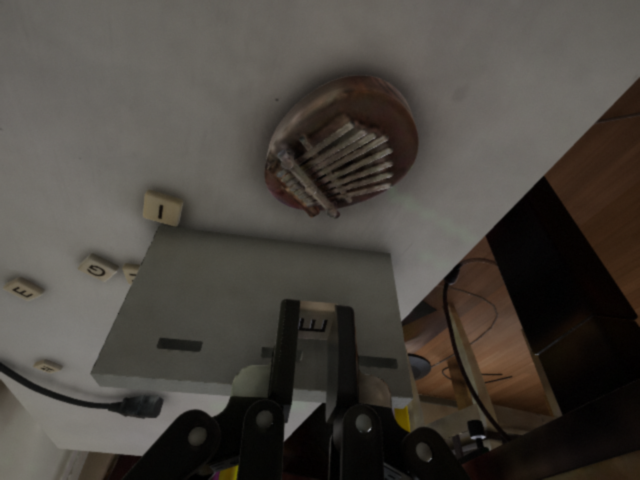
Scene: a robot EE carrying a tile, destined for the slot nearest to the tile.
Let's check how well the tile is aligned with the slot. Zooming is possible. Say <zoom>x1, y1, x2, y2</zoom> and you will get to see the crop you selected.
<zoom>210, 240, 370, 400</zoom>
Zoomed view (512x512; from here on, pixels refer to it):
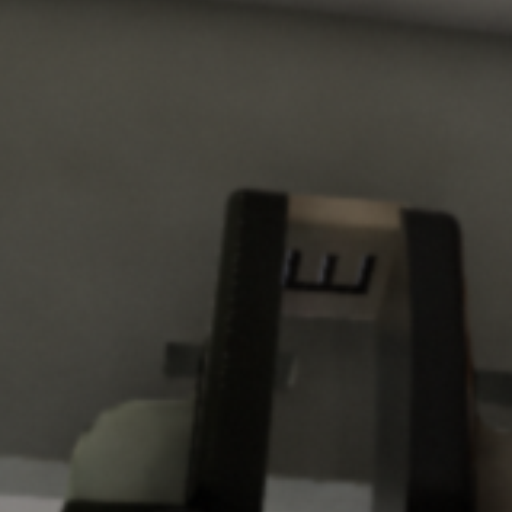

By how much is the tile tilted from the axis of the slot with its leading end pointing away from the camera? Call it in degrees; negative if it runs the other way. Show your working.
Leading end at [317, 304]
10 mm back along its center line: [327, 258]
If it were straight, that would be at [327, 266]
The difference has a component of 9.0 px farther from the camera
At about 6.87 px/mm, that's 9.0 / 6.87 = 1.3 mm
Its rear end leans asin(1.3 / 10) = 7° that way, so its leading end points closer to the camera
Answer: -7

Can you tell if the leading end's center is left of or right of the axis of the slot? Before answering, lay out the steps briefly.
Leading end at [317, 304], slot at [230, 364]
Gap along the axis ≈ 24.2 mm
Pushed straight in, it lands at [294, 382]
Its miss has a component of 67.0 px right
Scale that way ≈ 6.69 px/mm
Offset = 67.0 / 6.69 = 10.0 mm
Answer: right

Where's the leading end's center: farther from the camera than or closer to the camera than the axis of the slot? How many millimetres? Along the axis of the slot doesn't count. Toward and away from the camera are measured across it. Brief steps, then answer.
Leading end at [317, 304], slot at [230, 364]
Gap along the axis ≈ 24.2 mm
Pushed straight in, it lands at [294, 382]
Its miss has a component of 2.6 px closer to the camera
Scale that way ≈ 6.39 px/mm
Offset = 2.6 / 6.39 = 0.4 mm
Answer: closer, 0.4 mm

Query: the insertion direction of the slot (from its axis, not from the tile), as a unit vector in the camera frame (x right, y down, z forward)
[-0.16, 0.67, 0.72]
